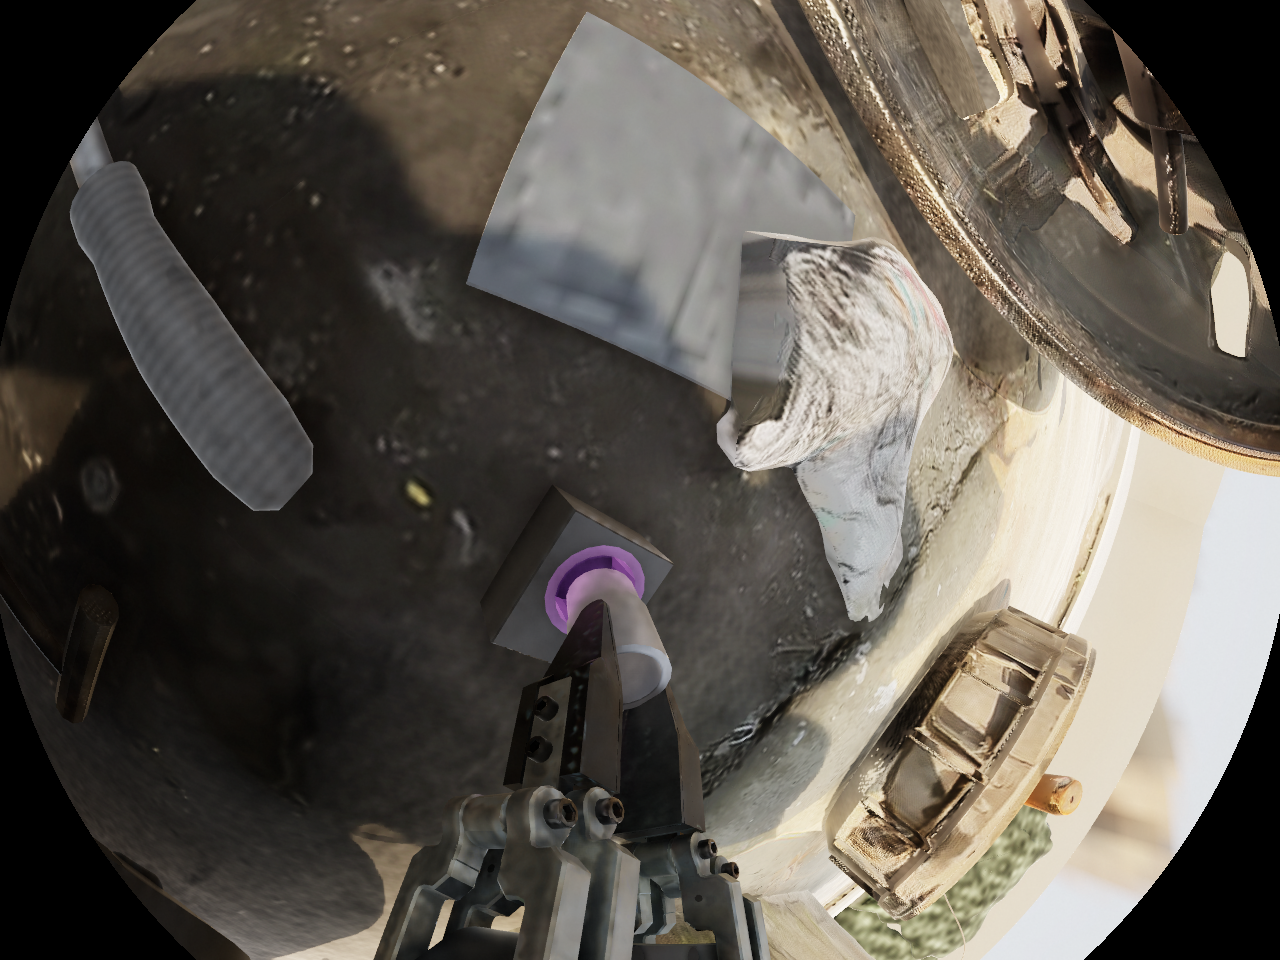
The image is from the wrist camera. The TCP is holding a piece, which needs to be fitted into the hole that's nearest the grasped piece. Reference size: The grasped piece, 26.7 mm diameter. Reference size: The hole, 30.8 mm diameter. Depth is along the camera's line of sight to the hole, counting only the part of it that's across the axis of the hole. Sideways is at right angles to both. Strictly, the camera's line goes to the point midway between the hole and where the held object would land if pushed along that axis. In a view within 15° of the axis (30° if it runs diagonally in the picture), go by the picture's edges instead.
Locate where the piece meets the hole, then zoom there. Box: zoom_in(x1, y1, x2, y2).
zoom_in(440, 520, 690, 770)
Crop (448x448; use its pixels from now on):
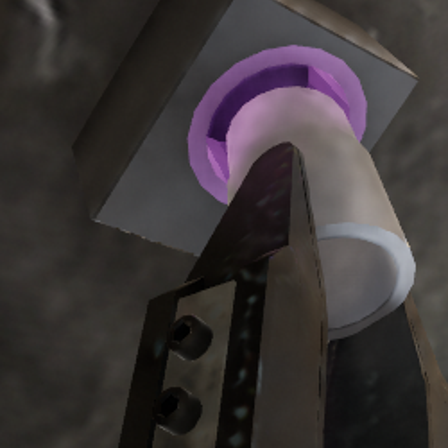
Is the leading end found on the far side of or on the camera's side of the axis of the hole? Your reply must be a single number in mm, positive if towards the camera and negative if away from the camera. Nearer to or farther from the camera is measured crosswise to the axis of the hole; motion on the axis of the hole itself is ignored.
3.0
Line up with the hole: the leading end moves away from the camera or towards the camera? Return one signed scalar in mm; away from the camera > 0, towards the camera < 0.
3.0
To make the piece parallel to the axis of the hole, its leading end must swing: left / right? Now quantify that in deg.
12.2° left
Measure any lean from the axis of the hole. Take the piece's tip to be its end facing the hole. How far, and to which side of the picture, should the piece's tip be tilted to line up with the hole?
12.2° to the left
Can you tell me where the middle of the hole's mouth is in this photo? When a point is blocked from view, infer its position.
(280, 132)
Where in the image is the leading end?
(288, 138)
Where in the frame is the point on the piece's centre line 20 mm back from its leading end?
(307, 204)
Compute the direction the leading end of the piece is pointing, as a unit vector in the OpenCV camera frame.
[-0.24, -0.36, 0.90]
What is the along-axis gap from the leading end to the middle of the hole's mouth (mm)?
6.9
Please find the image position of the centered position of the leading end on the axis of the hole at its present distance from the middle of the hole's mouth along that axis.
(292, 149)
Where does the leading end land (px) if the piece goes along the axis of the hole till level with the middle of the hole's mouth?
(275, 121)
